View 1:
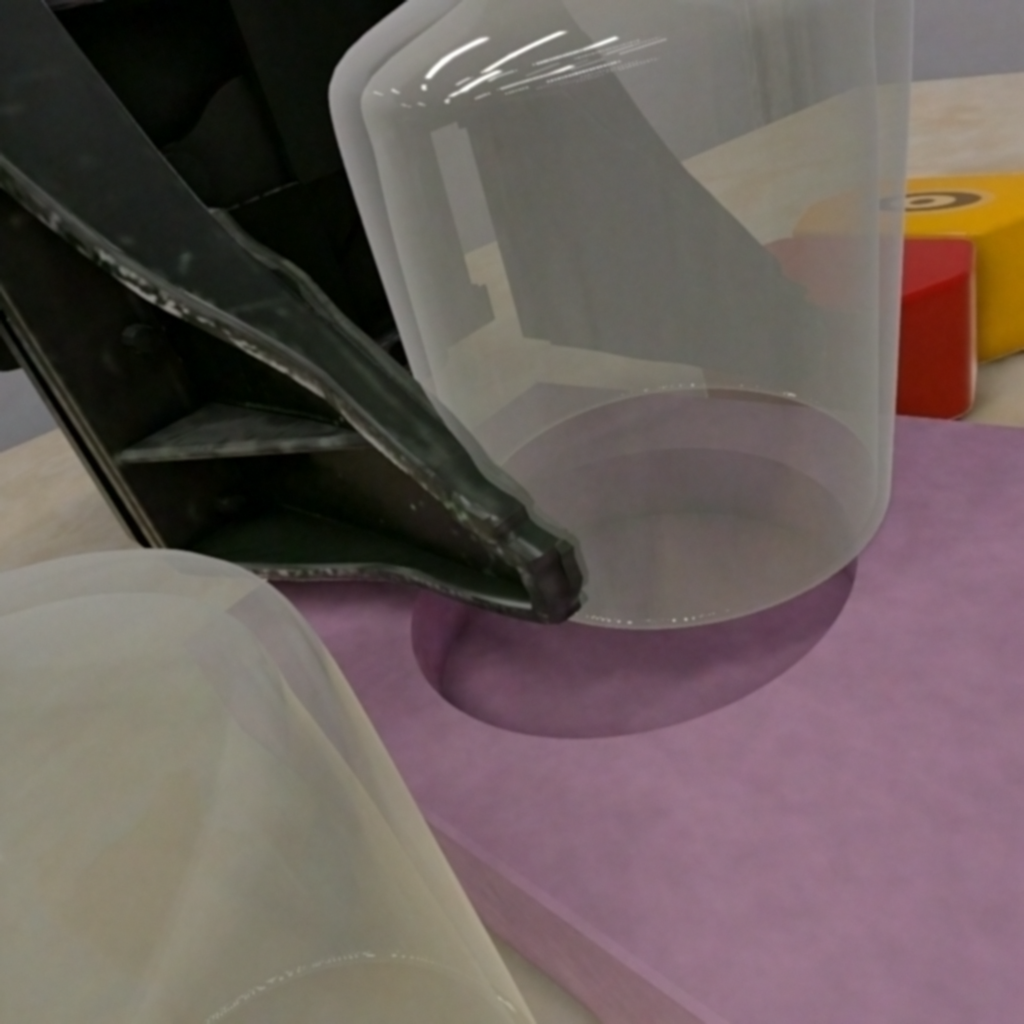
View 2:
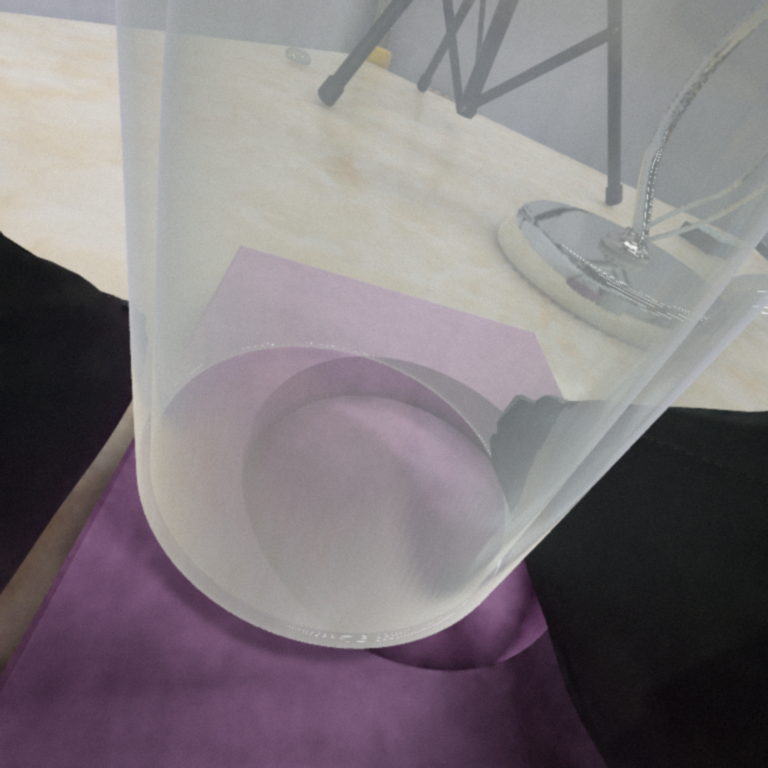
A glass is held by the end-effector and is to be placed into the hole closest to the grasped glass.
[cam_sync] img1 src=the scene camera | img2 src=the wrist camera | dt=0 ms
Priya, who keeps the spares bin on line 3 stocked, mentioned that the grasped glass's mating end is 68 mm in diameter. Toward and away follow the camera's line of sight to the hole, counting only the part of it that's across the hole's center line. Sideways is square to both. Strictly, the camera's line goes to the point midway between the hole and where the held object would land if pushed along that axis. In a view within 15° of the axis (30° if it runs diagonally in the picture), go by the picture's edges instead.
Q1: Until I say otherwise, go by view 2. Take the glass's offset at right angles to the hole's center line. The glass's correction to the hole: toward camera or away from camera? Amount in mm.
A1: Away from camera, 8 mm.
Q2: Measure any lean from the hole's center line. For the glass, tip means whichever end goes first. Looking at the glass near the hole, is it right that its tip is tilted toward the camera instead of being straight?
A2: Yes
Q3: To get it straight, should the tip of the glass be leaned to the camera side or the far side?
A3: Lean it 4.9° to the far side.
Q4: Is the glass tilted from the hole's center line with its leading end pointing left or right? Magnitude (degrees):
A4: right, 2.8°
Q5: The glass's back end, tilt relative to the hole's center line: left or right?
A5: left
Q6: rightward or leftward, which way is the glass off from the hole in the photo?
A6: leftward
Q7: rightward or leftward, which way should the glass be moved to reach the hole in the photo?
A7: rightward
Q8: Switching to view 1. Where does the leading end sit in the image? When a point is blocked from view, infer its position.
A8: (665, 485)
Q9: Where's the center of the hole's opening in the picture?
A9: (618, 564)
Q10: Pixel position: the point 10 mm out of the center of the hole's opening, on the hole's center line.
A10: (603, 512)
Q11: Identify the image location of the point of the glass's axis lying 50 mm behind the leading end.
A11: (621, 175)
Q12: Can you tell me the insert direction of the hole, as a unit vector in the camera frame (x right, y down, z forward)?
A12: [0.30, 0.81, 0.50]
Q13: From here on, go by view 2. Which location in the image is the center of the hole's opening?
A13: (419, 471)
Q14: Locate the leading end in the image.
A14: (345, 449)
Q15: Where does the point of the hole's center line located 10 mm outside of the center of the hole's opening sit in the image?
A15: (438, 441)
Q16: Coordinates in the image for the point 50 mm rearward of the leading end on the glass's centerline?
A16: (452, 170)
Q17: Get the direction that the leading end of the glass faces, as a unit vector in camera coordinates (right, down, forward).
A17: [-0.31, 0.76, 0.57]
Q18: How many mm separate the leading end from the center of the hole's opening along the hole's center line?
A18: 4 mm
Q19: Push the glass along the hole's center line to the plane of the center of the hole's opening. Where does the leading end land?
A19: (340, 461)
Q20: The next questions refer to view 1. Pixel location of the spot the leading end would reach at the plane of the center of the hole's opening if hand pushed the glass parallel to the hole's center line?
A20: (669, 504)
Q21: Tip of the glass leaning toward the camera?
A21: No
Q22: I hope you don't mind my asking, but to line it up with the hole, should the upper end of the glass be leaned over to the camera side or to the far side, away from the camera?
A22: Far side
